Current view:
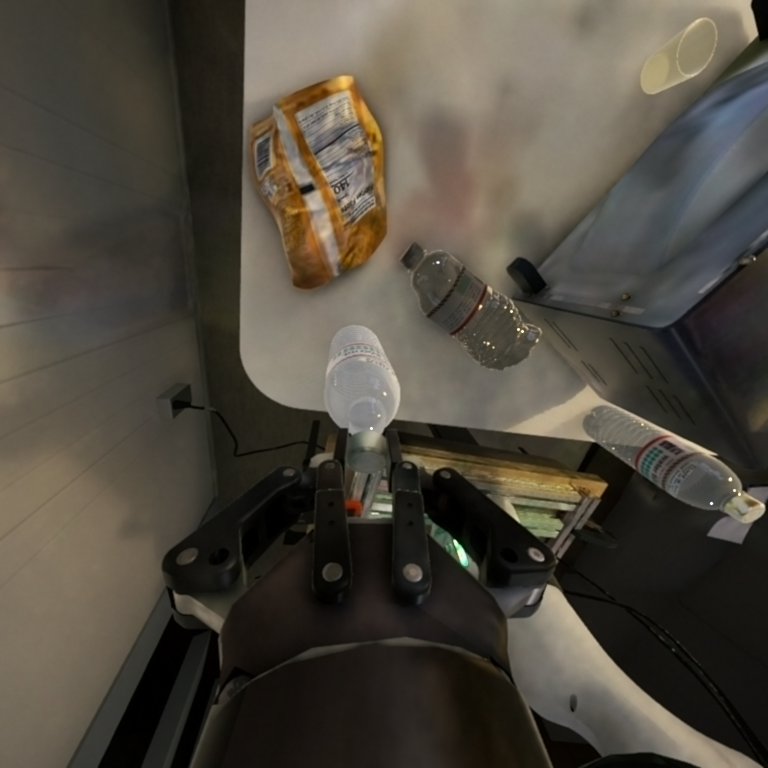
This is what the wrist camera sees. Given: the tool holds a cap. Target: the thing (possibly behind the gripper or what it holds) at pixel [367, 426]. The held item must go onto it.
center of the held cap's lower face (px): (367,444)
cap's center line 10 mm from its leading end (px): (367,457)
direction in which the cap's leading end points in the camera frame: [-0.02, -0.62, 0.79]
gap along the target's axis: 7 mm
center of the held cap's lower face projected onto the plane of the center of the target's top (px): (366,438)
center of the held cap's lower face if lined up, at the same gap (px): (367,431)
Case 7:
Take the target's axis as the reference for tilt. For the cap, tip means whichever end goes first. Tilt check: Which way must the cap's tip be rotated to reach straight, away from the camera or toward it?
The tip must be rotated 14° away from the camera.
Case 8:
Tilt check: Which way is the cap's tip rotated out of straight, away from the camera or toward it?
The tip is rotated 14° toward the camera.
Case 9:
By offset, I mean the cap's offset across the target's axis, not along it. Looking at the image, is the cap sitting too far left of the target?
Yes
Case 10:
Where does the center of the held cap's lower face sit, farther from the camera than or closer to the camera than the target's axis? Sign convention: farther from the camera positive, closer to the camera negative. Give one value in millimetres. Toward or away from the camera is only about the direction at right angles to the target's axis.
10
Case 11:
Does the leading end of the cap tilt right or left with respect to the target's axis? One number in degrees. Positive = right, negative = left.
8
